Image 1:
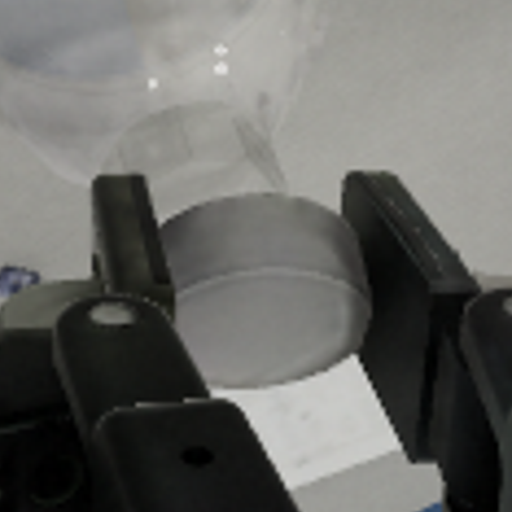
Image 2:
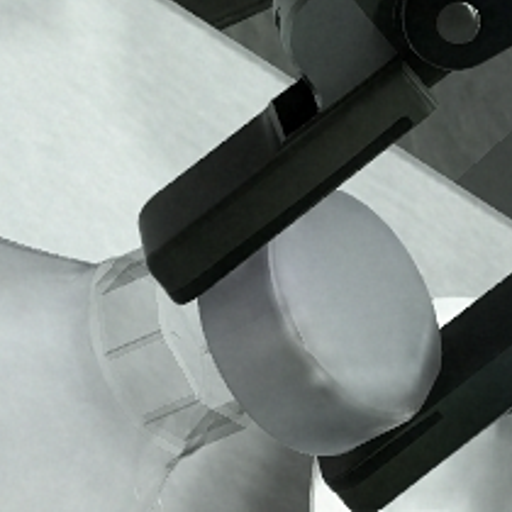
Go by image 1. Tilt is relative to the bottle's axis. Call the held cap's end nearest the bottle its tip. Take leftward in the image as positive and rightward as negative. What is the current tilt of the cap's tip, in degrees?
-8°
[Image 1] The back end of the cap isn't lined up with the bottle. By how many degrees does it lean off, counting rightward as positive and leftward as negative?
-8°
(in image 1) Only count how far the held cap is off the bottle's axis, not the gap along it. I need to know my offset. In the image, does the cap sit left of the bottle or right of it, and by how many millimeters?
Right of it, 3.6 mm
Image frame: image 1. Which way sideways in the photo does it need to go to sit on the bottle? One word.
left
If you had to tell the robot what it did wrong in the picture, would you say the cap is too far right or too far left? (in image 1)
I'd say it's too far right.
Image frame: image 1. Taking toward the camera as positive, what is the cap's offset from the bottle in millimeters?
-2.5 mm
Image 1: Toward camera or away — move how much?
2.5 mm toward the camera.
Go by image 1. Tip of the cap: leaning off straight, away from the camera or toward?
Toward
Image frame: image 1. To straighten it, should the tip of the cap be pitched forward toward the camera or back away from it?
The tip should be pitched back away from the camera.
